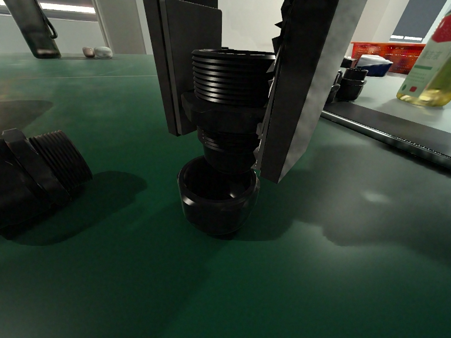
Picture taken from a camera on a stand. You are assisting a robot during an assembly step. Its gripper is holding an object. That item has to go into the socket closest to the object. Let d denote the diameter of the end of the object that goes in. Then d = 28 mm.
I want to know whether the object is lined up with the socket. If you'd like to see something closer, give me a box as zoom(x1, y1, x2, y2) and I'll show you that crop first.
zoom(180, 20, 400, 240)
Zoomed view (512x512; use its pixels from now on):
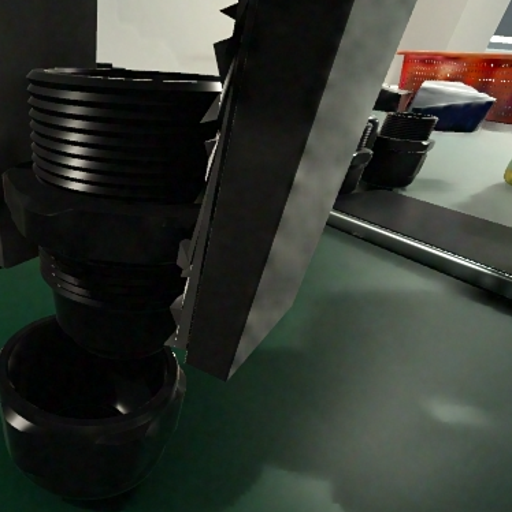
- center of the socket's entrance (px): (88, 358)
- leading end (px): (120, 330)
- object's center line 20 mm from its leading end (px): (127, 241)
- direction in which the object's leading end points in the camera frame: [-0.04, 0.80, 0.60]
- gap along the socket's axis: 3.7 mm
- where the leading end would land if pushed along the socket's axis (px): (119, 344)
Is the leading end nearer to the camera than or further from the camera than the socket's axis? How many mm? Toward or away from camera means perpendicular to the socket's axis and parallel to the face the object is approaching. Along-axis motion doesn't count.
5.4 mm further
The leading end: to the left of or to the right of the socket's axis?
right
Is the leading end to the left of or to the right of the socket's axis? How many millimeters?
6.5 mm right
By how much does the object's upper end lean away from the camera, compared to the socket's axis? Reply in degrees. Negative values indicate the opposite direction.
1
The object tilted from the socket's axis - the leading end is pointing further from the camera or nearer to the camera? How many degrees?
1° nearer
